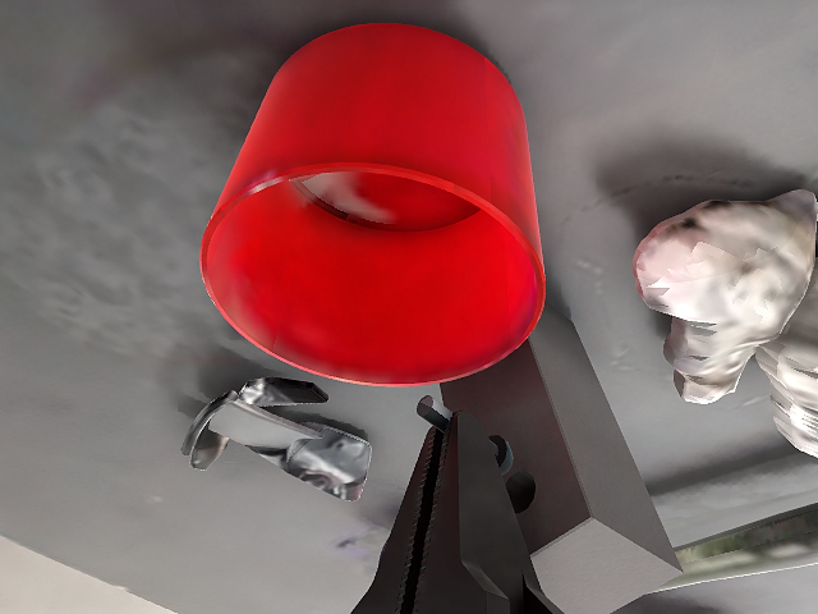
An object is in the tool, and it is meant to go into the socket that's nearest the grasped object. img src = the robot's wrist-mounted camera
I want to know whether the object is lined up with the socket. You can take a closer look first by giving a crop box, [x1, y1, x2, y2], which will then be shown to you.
[330, 320, 590, 580]
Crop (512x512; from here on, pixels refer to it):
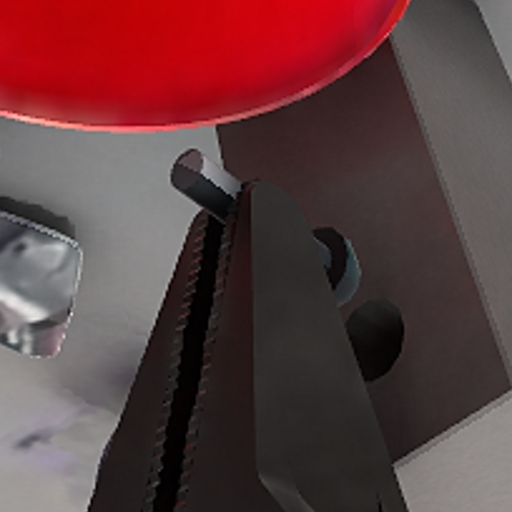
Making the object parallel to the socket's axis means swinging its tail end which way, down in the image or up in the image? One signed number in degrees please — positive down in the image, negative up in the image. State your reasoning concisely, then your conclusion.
Leading end at x=341, y=283
20 mm back along its center line: x=197, y=176
If it were straight, that would be at x=188, y=190
The difference has a component of 16.3 px up in the image
At about 11.82 px/mm, that's 16.3 / 11.82 = 1.4 mm
Its tail end leans asin(1.4 / 20) = 4° that way, so its leading end points down in the image
Answer: 4
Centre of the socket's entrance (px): x=370, y=339
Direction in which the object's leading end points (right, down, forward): [0.68, 0.56, 0.48]
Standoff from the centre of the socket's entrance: 6.8 mm
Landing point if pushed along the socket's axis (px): x=387, y=311
